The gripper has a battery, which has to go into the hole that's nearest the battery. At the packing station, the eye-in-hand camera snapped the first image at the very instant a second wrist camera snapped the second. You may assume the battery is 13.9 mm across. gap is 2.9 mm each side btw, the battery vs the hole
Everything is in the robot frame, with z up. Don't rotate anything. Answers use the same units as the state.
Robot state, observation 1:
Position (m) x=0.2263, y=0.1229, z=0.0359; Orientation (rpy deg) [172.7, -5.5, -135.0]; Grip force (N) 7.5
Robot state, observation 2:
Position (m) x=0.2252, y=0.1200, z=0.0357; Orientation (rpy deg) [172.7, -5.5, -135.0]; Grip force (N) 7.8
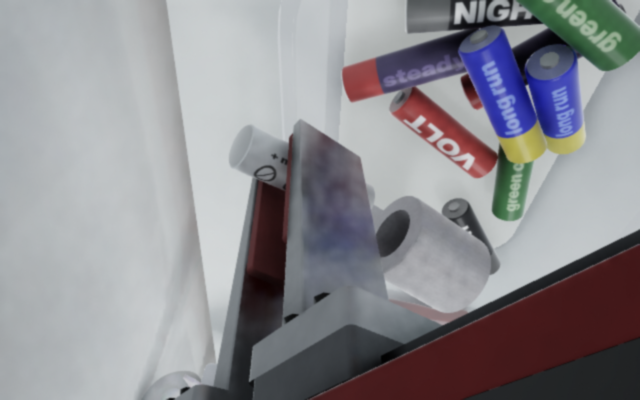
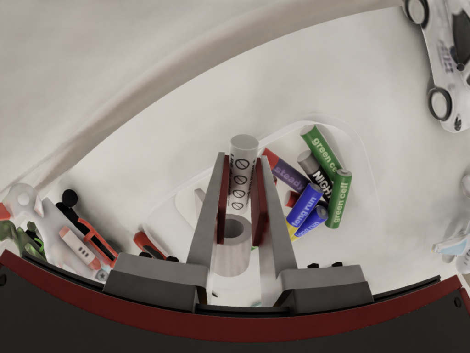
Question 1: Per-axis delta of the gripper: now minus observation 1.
x=-0.0011, y=-0.0029, z=-0.0002
